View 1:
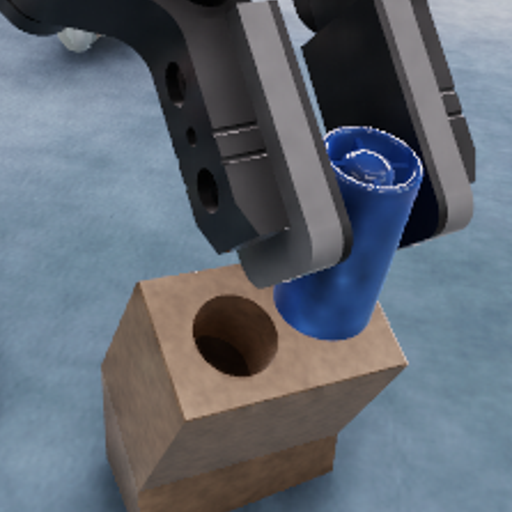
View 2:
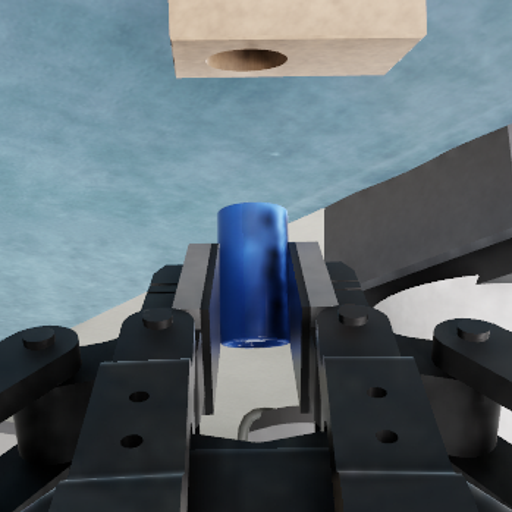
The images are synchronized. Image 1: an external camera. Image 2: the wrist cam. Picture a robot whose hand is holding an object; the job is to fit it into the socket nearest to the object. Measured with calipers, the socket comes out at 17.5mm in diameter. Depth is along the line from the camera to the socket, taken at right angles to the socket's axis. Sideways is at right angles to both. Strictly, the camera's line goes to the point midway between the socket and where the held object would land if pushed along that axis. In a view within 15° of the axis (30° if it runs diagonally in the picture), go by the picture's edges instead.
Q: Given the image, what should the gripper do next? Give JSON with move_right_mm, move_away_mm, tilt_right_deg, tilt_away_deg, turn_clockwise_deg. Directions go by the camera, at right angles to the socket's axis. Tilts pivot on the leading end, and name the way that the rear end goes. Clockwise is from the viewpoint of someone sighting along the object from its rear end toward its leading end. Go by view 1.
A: {"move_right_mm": -9.1, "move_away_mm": 5.7, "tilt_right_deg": 13, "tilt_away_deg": -8, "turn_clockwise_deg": 0}
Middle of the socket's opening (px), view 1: (236, 334)
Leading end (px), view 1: (321, 303)
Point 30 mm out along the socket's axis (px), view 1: (288, 254)
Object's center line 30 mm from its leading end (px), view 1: (371, 158)
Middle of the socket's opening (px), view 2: (246, 60)
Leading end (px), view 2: (252, 212)
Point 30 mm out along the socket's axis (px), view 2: (251, 201)
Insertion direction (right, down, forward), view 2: [-0.03, -1.00, -0.02]
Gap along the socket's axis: 31.8 mm
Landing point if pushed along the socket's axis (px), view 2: (247, 73)
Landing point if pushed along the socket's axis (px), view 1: (259, 384)
